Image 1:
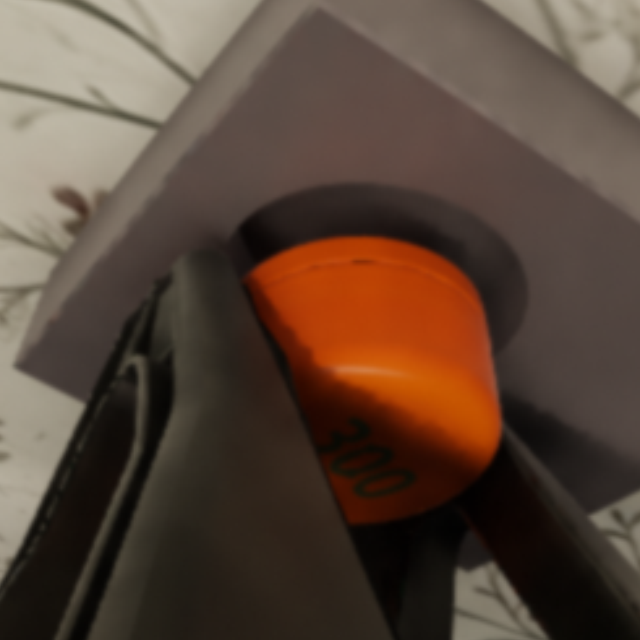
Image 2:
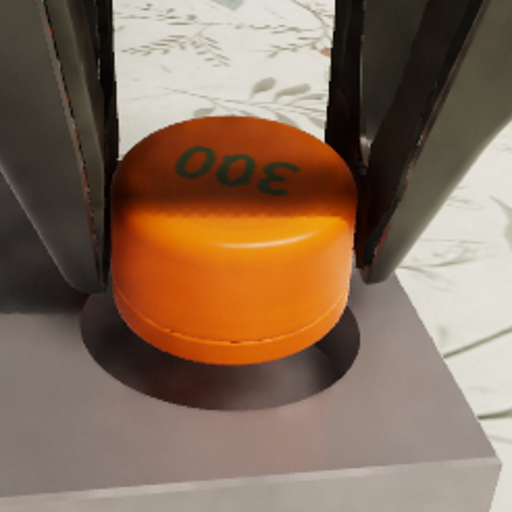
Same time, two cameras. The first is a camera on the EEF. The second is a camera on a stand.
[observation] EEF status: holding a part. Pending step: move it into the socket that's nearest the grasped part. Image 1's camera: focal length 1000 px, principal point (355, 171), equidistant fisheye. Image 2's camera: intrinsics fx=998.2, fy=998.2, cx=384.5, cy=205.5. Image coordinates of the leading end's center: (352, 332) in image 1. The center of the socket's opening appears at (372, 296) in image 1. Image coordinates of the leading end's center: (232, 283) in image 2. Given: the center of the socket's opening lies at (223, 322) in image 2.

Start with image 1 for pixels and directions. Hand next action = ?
Swing the part's back end 9° left and 5° farther from the camera, pivoting on its leading end. Then push it straight in.

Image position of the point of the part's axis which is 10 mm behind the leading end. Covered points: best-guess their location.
(357, 400)

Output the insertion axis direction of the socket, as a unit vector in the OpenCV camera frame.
[0.11, -0.67, 0.74]

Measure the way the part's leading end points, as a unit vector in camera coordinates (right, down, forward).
[-0.05, -0.62, 0.78]

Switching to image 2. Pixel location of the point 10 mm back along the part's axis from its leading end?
(235, 222)

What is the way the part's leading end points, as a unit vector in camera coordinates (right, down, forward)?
[-0.12, 0.80, 0.59]

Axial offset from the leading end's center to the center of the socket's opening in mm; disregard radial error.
5.0 mm

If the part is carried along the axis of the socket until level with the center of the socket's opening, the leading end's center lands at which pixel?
(229, 314)

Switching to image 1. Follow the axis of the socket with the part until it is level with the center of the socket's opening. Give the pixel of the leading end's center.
(357, 299)
